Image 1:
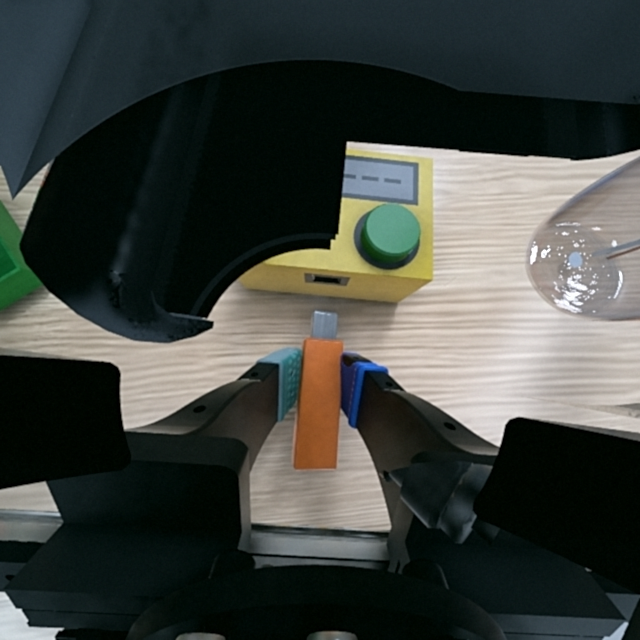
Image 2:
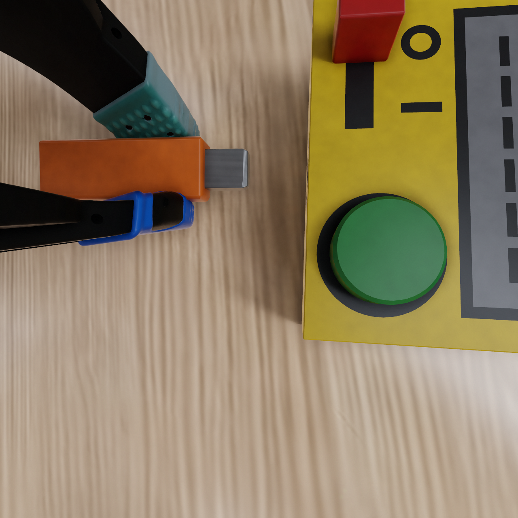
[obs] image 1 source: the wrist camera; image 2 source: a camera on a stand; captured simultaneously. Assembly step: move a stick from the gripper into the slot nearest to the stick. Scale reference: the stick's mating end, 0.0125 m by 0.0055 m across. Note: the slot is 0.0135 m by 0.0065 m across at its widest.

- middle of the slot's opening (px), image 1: [326, 279]
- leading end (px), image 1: [324, 312]
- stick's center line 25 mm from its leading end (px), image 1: [321, 361]
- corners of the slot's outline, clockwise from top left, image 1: [313, 276], [340, 278], [338, 283], [312, 281]
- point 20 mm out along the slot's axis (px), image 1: [323, 315]
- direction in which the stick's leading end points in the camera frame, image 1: [0.07, -0.98, 0.18]
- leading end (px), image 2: [248, 169]
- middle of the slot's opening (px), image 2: [307, 174]
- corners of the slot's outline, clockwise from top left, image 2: [308, 147], [307, 191], [306, 199], [307, 158]
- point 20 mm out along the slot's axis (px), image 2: [248, 174]
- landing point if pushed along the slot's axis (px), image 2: [307, 169]
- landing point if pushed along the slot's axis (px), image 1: [327, 277]

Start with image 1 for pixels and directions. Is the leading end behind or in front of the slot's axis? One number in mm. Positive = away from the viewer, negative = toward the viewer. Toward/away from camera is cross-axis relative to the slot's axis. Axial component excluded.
-4.5

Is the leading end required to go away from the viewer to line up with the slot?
yes

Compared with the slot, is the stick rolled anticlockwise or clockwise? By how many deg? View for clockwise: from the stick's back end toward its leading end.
10 degrees clockwise

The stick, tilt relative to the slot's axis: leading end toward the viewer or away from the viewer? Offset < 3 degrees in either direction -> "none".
none

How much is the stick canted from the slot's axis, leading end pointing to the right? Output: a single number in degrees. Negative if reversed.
0

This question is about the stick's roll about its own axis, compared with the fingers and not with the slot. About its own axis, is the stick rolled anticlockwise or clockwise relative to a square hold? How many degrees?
11 degrees clockwise
